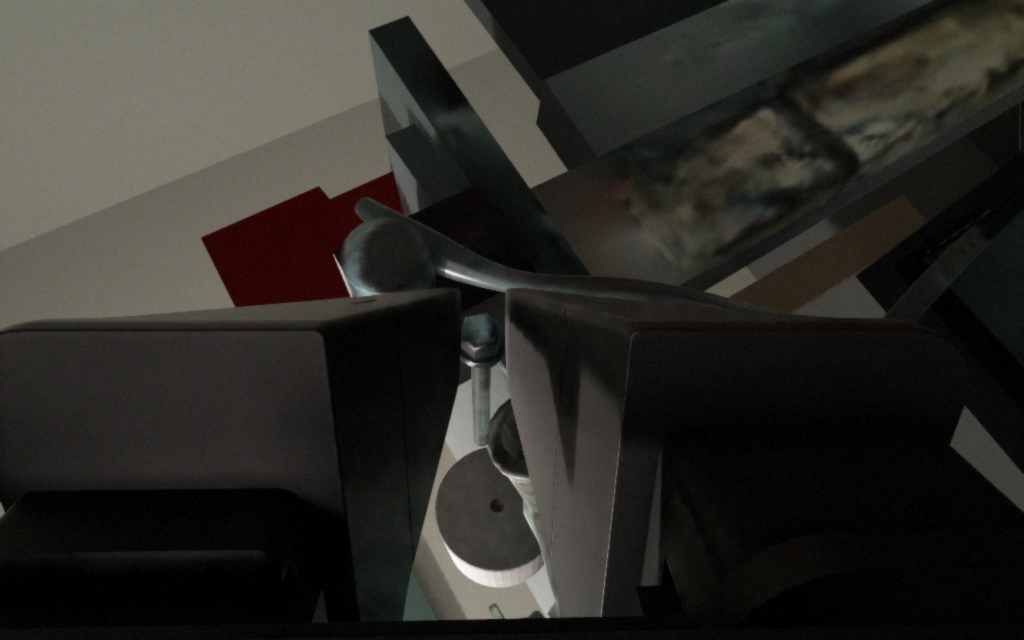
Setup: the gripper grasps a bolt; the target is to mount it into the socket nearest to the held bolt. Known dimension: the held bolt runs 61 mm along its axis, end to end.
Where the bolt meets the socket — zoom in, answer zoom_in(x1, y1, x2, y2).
zoom_in(390, 350, 570, 530)
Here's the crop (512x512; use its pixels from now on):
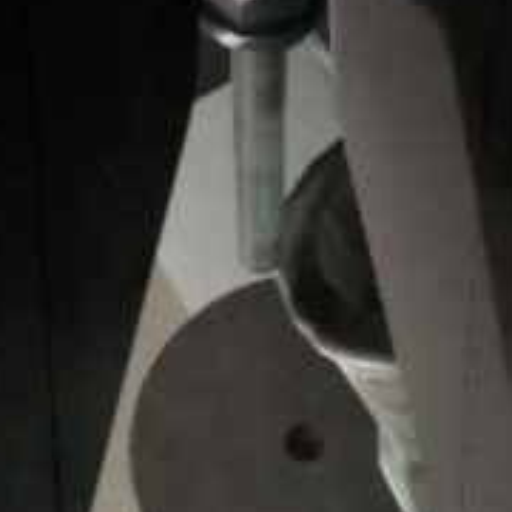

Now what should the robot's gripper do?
Tilt the bolt's back end 3.0° left, pivoting on its leading end. Shift the bolt 2 mm right. Then slide it straight in.

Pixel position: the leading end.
(260,255)

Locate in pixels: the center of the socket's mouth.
(304,442)

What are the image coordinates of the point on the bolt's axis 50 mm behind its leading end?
(258,13)

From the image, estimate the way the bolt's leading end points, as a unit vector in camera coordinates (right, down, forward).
[-0.04, 0.52, 0.86]

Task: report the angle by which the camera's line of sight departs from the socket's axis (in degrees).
14.6°

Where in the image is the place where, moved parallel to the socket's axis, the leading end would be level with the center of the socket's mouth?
(291,444)

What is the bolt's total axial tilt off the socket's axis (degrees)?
3.0°
